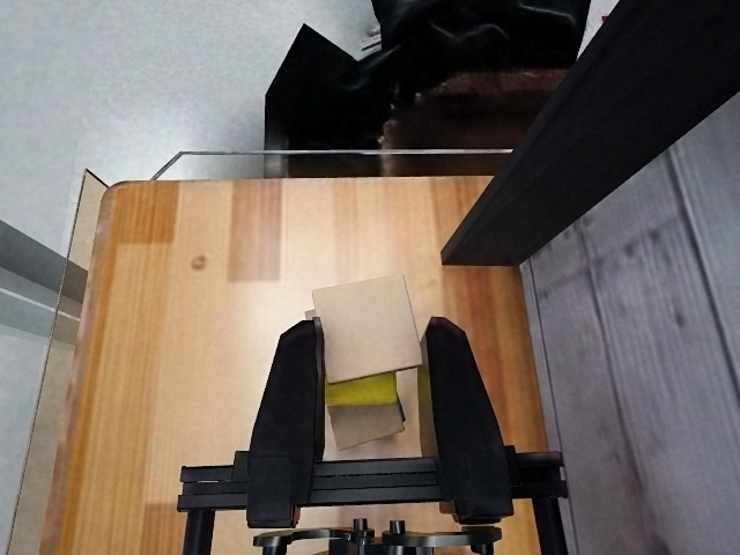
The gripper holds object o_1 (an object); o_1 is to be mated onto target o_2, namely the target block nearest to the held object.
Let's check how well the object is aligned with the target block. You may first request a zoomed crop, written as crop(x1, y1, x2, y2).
crop(270, 240, 480, 450)
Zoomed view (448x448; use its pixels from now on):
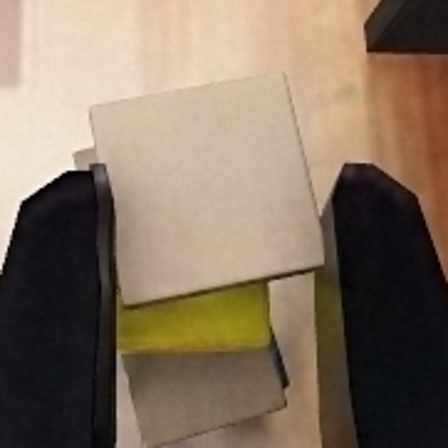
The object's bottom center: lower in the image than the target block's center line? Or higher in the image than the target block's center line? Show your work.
Bottom at x=202, y=198, target block at x=181, y=262
Gap along the axis ≈ 13.7 mm
Pushed straight on, it lands at x=198, y=213
Its miss has a component of 49.9 px toward the top of the picture
Scale that way ≈ 5.94 px/mm
Offset = 49.9 / 5.94 = 8.4 mm
=> Higher
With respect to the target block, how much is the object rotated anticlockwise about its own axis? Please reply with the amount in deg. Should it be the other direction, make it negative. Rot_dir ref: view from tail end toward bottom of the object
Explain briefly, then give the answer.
Across its bottom, its midline runs from x=108, y=217 to x=293, y=180
Matched to the target block, that would run from x=107, y=199 to x=295, y=197
So it's rolled about 11° anticlockwise
=> 11
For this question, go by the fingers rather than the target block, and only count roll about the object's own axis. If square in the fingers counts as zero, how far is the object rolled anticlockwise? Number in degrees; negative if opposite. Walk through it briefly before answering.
Across its bottom, its midline runs from x=108, y=217 to x=293, y=180
Square in the fingers, that would run from x=107, y=199 to x=295, y=198
So it's rolled about 11° anticlockwise
=> 11
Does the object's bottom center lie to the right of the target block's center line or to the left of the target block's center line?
Right
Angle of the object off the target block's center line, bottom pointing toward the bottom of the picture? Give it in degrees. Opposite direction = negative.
-2
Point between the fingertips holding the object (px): x=217, y=189
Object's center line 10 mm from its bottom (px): x=205, y=187
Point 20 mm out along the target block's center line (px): x=185, y=247
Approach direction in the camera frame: [-0.06, 0.30, 0.95]
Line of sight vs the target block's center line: 7°
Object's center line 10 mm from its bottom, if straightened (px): x=205, y=186
